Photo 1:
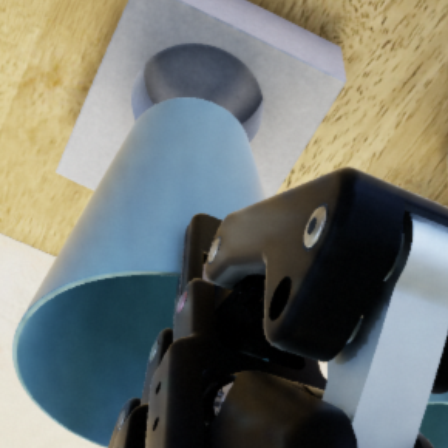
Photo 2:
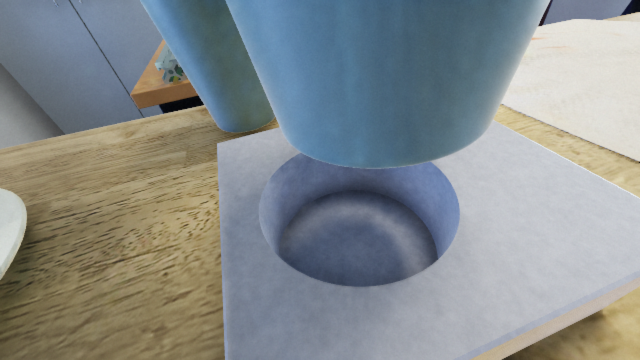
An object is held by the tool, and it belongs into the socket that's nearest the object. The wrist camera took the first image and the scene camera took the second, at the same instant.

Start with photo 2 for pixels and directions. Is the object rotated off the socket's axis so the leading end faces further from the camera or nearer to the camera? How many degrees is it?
Nearer, 4 degrees
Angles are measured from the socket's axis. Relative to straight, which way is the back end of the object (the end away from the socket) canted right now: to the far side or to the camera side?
Far side
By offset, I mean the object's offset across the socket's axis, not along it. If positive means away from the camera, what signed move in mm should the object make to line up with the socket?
-7.4 mm
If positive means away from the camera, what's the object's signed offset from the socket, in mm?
+7.4 mm
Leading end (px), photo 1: (188, 149)
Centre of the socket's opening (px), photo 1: (196, 105)
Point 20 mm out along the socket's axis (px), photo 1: (190, 126)
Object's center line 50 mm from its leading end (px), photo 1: (180, 219)
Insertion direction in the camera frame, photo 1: [0.10, -0.40, 0.91]
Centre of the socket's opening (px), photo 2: (353, 192)
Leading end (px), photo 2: (377, 117)
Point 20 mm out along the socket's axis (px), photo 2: (352, 139)
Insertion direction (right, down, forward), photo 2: [0.10, 0.74, 0.67]
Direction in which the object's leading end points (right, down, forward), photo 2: [0.15, 0.79, 0.60]
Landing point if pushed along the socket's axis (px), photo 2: (374, 177)
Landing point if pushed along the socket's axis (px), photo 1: (195, 124)
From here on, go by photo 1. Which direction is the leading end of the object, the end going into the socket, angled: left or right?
left
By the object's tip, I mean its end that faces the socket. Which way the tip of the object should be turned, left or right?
It should be turned to the right.
